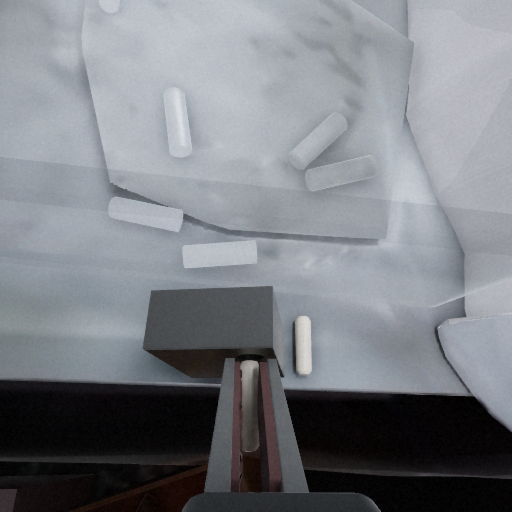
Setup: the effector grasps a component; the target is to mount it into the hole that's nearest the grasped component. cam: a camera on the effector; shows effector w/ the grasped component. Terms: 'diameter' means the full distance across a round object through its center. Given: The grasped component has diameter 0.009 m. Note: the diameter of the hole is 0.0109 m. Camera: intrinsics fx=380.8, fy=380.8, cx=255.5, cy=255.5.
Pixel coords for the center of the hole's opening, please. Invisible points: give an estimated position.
(250, 357)
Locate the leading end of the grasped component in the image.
(249, 360)
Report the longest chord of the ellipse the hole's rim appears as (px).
27
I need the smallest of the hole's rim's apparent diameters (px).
6
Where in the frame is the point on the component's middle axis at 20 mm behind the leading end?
(248, 413)
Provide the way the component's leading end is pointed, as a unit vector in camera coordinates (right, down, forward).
[0.01, -0.89, 0.46]
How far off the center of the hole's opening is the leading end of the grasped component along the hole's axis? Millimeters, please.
2 mm
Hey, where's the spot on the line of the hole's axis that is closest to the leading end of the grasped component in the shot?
(250, 361)
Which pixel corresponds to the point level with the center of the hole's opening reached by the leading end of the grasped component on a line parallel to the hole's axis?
(249, 356)
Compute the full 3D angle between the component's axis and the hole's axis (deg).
1
